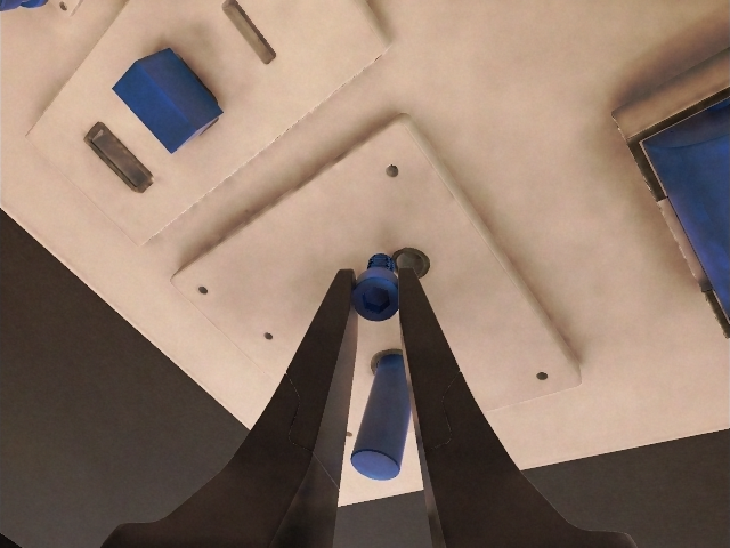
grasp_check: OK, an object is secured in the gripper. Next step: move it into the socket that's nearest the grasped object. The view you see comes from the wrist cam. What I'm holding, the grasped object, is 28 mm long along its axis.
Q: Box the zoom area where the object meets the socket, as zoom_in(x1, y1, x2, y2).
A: zoom_in(320, 200, 470, 350)
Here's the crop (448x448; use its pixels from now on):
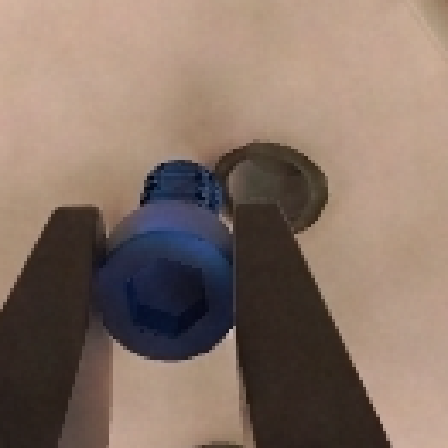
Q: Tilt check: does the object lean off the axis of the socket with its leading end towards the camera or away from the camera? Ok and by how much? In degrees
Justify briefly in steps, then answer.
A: If it were straight, the object would be seen about 37° from end-on
It's seen about 19° from end-on
Its back end leans 37 - 19 = 18° towards the camera, so its leading end points away from the camera
Final answer: Away, 18°
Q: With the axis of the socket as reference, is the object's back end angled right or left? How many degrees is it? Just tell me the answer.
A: Right, 5°
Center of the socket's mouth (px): [268, 191]
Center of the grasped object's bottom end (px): [182, 194]
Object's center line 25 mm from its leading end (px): [170, 283]
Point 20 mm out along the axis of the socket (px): [235, 307]
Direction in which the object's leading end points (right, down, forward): [0.07, -0.33, 0.94]
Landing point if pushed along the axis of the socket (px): [189, 173]
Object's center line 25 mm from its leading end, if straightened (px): [125, 347]
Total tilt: 19°
